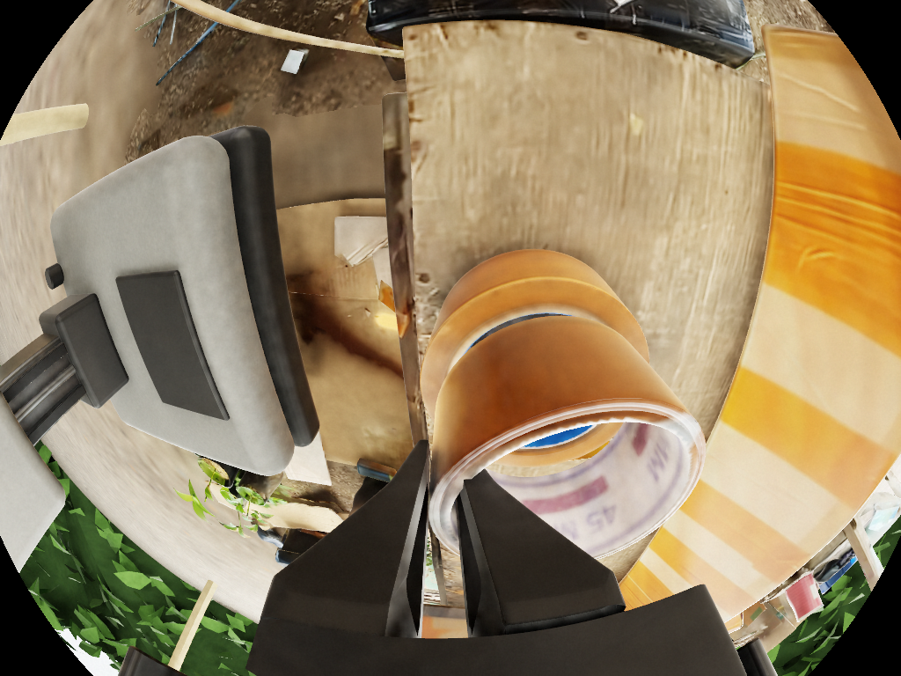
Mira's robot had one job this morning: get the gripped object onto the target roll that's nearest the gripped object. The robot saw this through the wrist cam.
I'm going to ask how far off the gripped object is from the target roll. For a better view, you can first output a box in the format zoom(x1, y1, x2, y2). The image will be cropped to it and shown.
zoom(320, 120, 780, 580)
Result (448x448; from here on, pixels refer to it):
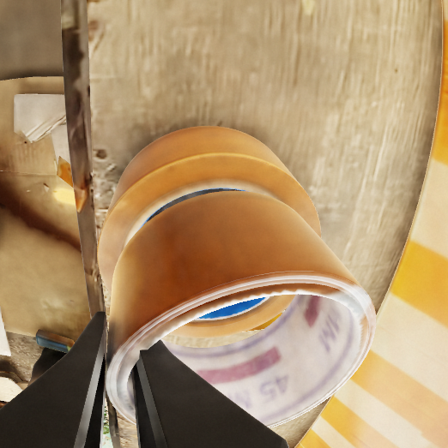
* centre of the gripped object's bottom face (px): [219, 289]
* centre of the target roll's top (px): [212, 265]
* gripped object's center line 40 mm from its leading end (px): [239, 368]
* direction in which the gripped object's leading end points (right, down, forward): [0.04, -0.47, 0.88]
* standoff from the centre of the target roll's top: 18.3 mm
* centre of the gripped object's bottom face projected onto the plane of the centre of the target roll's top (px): [214, 262]
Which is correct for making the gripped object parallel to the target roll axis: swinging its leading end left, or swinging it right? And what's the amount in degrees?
right, 4.3°
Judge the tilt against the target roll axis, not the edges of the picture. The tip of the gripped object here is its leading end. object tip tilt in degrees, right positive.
-4.3
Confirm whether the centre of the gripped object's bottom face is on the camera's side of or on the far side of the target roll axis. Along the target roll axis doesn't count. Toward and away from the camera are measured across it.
camera's side
